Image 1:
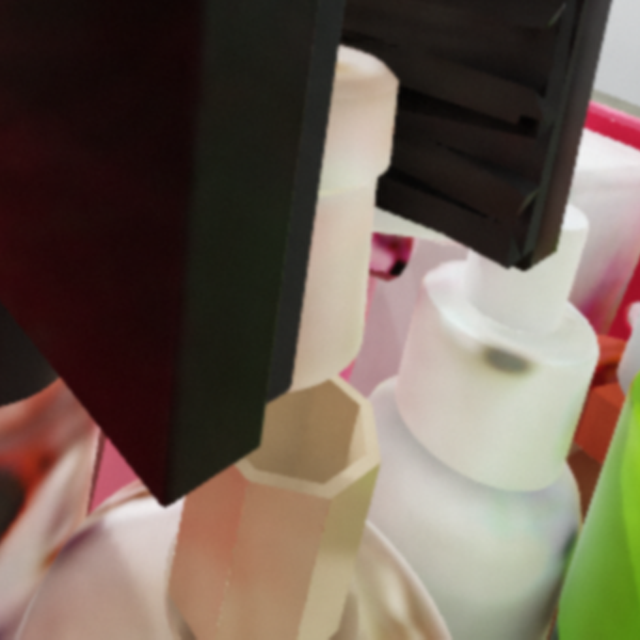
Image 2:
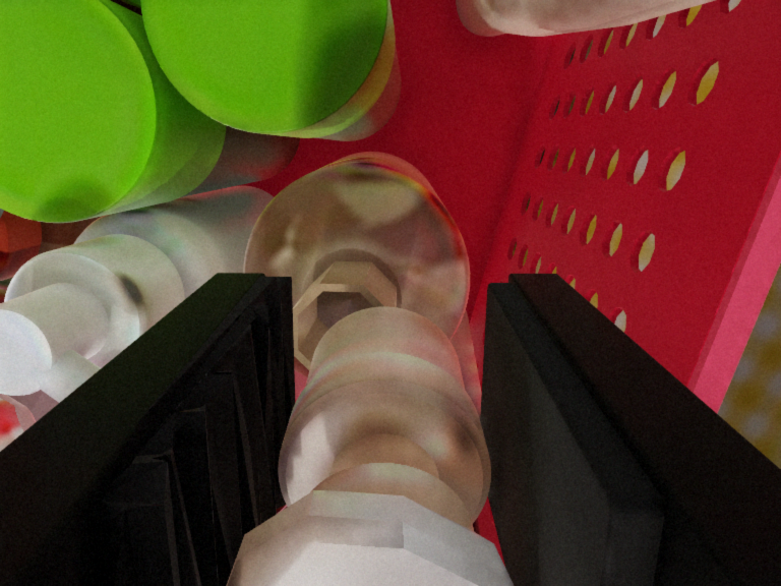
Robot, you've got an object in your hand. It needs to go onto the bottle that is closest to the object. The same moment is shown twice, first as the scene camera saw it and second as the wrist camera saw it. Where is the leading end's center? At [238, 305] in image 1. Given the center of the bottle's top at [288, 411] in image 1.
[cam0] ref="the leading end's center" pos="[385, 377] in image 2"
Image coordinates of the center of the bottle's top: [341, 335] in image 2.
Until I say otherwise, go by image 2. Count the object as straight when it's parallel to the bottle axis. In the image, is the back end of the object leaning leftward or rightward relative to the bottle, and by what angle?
Rightward, 2°
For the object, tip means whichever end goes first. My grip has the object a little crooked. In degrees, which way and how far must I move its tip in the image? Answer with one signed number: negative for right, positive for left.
-2°
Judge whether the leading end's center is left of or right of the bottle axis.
Right
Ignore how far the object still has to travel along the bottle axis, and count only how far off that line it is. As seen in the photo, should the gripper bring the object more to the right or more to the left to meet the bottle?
It should bring it more to the left.
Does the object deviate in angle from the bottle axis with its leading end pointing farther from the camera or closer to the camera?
Closer
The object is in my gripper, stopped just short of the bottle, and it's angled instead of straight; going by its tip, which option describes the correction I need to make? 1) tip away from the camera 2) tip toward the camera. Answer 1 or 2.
1
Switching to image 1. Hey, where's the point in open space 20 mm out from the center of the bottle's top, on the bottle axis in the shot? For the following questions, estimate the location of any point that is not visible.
[325, 242]
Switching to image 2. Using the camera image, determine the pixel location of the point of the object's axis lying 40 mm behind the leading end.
[371, 575]
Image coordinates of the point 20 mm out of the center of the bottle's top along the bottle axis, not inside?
[324, 377]
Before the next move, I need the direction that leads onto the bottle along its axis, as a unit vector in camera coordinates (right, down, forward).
[0.04, -0.24, 0.97]
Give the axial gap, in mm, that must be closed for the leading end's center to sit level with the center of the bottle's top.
14.3 mm
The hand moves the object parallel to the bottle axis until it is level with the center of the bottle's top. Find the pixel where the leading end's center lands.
[389, 347]
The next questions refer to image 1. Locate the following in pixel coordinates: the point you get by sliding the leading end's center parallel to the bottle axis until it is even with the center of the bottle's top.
[214, 432]
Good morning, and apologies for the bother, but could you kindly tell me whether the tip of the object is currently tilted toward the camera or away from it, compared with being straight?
Toward
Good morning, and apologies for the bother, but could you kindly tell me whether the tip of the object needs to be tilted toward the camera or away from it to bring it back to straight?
Away
